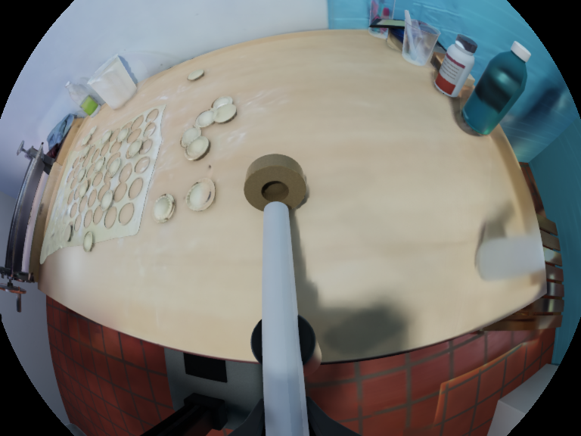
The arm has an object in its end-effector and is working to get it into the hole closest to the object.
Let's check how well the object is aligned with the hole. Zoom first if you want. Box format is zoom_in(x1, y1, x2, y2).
zoom_in(210, 150, 350, 290)
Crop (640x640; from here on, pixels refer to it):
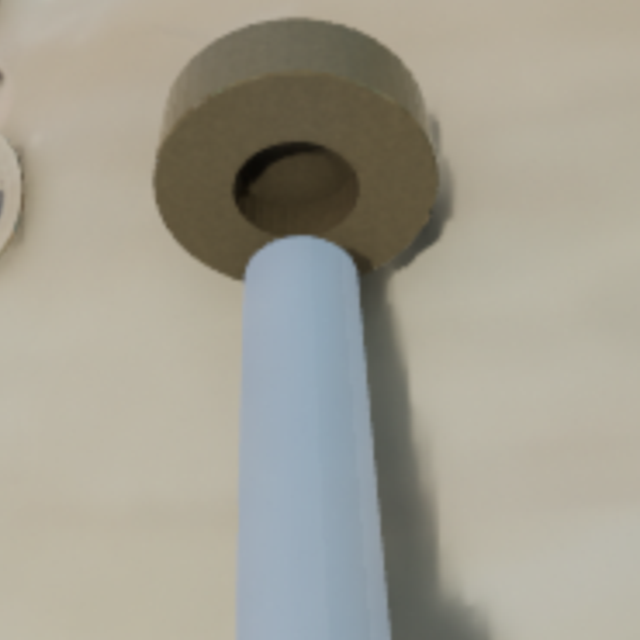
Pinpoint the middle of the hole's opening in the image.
(296, 191)
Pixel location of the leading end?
(300, 278)
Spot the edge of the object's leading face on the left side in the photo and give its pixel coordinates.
(244, 280)
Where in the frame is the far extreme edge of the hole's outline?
(297, 237)
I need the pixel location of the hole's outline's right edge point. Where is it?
(359, 190)
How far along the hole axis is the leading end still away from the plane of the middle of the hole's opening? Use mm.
23.6 mm
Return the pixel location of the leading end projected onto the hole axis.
(297, 264)
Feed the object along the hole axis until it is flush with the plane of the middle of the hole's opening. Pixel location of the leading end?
(298, 206)
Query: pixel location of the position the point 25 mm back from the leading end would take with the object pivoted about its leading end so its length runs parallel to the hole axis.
(303, 369)
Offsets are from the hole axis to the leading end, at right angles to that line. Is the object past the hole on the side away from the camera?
Yes
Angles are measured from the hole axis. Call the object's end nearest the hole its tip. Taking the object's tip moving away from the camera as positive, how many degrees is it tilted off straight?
4°
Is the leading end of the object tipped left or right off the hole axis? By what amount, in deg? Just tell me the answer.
0°
